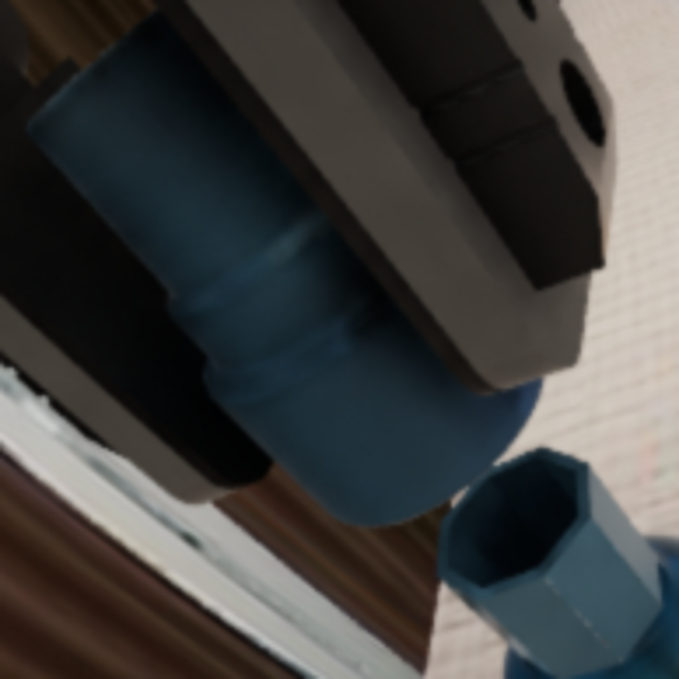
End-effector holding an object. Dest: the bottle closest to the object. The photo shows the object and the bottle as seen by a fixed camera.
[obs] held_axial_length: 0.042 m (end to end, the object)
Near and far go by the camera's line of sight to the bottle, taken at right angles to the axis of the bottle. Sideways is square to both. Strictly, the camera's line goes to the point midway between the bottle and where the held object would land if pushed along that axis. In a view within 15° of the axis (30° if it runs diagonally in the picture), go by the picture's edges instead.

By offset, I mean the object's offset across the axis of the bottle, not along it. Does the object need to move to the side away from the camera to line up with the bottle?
Yes
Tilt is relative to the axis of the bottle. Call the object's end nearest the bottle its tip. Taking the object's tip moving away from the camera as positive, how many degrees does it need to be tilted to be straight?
2°
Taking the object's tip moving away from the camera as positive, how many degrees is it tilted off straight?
-2°
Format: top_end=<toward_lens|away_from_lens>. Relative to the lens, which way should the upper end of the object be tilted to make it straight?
top_end=toward_lens
